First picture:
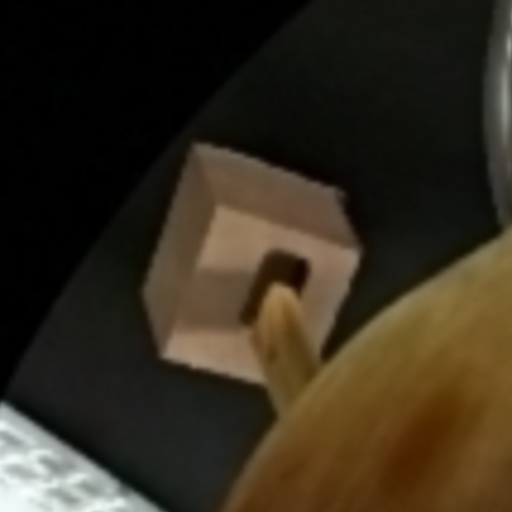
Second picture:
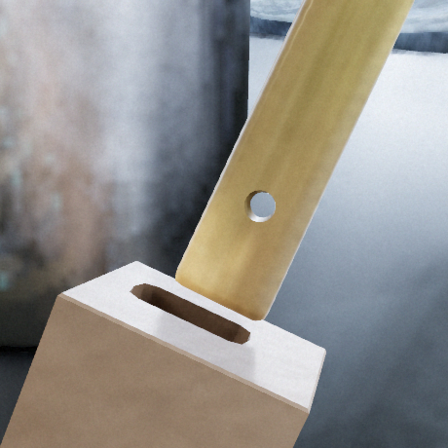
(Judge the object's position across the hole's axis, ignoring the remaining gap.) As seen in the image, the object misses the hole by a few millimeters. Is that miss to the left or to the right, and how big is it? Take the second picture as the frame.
To the right, 4 mm

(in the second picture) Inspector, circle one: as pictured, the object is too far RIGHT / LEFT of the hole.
Right

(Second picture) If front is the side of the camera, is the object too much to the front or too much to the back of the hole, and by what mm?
Too much to the front, 1 mm.
